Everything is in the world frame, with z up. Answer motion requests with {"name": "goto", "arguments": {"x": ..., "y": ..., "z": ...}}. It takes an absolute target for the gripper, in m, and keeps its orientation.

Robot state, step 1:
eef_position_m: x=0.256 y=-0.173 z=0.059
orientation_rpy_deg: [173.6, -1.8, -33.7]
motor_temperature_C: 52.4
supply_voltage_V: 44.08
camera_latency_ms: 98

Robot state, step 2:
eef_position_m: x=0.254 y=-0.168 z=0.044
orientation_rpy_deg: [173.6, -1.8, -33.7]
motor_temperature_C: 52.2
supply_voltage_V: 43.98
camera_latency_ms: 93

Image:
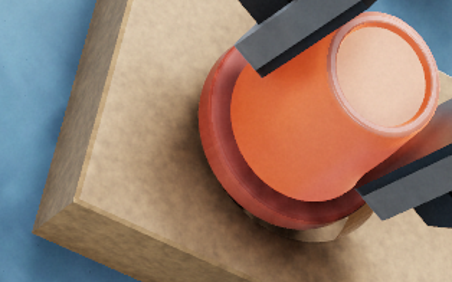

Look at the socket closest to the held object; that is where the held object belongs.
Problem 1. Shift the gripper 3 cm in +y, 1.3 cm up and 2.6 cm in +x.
{"name": "goto", "arguments": {"x": 0.280, "y": -0.138, "z": 0.057}}
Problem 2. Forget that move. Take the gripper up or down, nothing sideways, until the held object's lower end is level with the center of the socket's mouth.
{"name": "goto", "arguments": {"x": 0.254, "y": -0.168, "z": 0.040}}
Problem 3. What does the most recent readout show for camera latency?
93 ms
